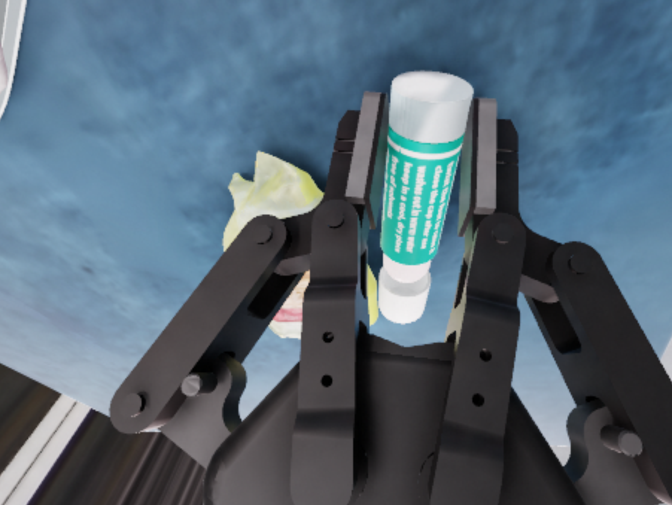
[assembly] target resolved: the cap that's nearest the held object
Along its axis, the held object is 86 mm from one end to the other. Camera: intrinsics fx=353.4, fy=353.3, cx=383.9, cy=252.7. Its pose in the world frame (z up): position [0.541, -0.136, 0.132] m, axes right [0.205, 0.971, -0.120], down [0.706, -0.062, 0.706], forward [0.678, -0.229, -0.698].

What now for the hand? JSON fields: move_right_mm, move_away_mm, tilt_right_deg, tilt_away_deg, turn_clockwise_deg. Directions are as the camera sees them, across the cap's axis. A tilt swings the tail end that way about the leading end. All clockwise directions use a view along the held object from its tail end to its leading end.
{"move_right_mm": 0.4, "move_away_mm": 1.9, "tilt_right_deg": -1, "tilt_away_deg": 0, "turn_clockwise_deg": 0}
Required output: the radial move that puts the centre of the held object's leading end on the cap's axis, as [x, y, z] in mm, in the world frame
[0.1, 0.4, -1.9]
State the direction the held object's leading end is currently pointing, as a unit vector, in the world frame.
[0.97, -0.26, 0.00]
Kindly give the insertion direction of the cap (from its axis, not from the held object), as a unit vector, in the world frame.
[0.97, -0.25, 0.00]
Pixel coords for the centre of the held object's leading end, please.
(405, 268)
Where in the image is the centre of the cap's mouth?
(405, 276)
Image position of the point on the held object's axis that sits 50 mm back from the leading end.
(418, 181)
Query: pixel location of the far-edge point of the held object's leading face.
(407, 254)
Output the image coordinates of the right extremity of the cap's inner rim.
(427, 279)
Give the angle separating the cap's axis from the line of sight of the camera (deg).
41.2 degrees
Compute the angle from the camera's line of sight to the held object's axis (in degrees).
42.3 degrees
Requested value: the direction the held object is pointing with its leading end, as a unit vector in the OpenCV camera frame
[-0.06, 0.70, 0.72]
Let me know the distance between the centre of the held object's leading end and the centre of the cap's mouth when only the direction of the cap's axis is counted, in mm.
8.2 mm
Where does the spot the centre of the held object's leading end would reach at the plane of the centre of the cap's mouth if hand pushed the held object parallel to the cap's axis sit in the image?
(404, 279)
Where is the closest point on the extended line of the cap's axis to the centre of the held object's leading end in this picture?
(406, 265)
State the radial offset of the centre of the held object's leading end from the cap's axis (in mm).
2.0 mm
